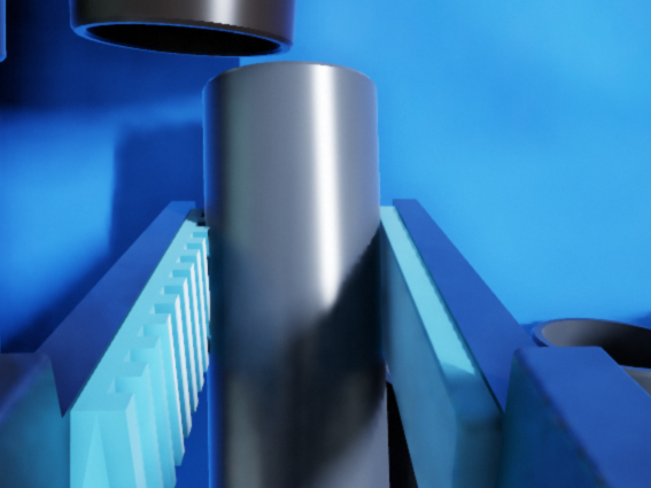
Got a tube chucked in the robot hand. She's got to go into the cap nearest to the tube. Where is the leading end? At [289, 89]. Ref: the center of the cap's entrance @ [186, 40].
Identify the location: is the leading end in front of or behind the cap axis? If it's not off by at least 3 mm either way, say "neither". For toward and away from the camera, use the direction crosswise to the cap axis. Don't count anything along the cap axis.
neither

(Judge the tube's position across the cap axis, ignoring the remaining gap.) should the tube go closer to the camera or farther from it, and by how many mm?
closer to the camera, 2.3 mm

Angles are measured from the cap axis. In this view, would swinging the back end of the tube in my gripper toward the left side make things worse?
No

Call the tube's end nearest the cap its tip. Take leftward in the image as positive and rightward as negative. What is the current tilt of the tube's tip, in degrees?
3.0°

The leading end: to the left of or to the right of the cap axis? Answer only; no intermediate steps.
right

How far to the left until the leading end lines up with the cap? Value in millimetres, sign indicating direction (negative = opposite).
14.6

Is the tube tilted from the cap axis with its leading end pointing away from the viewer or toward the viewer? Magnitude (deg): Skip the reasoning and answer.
away, 12.4°
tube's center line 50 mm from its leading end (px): [298, 439]
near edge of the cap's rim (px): [176, 22]
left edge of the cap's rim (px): [88, 33]
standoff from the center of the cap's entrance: 5.4 mm
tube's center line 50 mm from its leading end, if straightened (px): [274, 411]
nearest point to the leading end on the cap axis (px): [186, 81]
